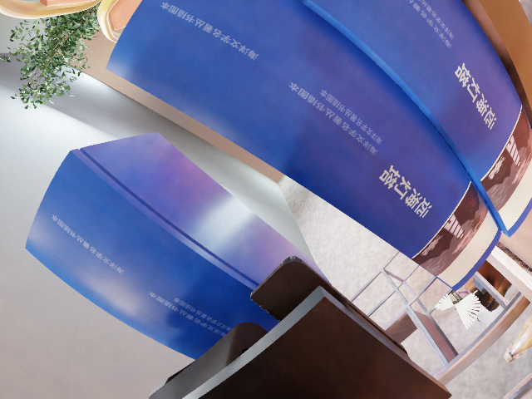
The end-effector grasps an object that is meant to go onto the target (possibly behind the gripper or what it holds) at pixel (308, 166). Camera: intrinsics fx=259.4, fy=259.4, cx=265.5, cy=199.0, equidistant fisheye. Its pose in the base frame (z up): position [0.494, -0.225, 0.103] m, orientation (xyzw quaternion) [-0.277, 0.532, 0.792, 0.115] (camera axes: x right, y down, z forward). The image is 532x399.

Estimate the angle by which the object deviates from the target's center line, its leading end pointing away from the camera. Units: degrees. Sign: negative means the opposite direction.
12
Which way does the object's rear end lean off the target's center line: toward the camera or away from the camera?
Toward
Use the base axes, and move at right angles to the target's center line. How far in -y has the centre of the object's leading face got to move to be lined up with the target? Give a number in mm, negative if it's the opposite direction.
-7.1
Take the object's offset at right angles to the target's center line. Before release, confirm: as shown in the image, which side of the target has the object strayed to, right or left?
Right
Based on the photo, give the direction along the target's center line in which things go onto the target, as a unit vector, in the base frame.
[0.00, 0.00, -1.00]
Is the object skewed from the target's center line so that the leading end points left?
No
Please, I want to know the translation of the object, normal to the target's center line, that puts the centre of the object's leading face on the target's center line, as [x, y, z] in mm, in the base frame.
[-1.1, 7.1, 0.0]
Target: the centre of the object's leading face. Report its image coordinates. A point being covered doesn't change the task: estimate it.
[258, 238]
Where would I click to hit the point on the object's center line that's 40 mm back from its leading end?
[221, 277]
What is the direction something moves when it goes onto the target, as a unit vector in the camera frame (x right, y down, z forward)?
[0.56, -0.78, -0.28]
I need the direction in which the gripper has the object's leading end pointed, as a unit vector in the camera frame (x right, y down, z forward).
[0.67, -0.74, -0.08]
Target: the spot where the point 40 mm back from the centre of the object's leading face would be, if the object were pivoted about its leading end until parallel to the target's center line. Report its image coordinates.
[229, 277]
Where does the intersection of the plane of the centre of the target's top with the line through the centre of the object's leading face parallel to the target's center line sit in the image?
[310, 168]
